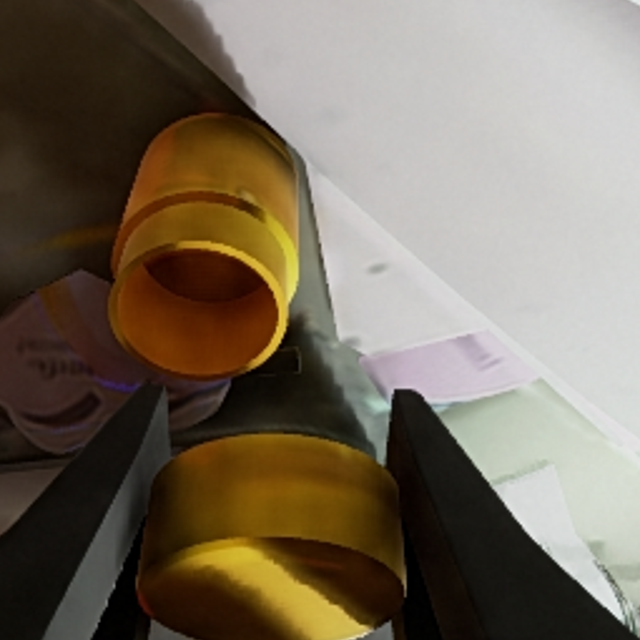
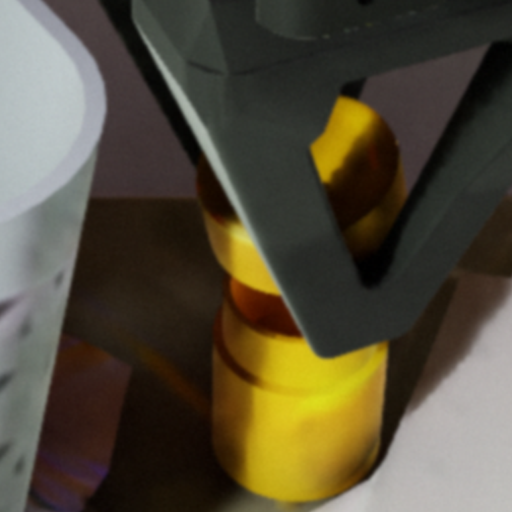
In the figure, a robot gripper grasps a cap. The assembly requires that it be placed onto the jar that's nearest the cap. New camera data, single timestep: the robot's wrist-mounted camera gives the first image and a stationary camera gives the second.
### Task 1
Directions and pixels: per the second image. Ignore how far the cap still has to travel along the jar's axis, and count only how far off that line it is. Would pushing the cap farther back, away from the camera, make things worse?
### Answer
No
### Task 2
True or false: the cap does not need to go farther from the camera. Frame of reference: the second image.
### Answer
False
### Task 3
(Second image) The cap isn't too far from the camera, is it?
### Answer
No, it isn't.
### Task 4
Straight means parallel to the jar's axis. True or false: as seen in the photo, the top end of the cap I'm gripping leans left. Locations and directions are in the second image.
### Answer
True
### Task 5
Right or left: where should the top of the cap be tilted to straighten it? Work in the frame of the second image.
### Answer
right
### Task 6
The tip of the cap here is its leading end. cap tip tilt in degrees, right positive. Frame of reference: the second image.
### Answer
11
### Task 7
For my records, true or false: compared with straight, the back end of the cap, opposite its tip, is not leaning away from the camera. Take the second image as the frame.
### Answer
True
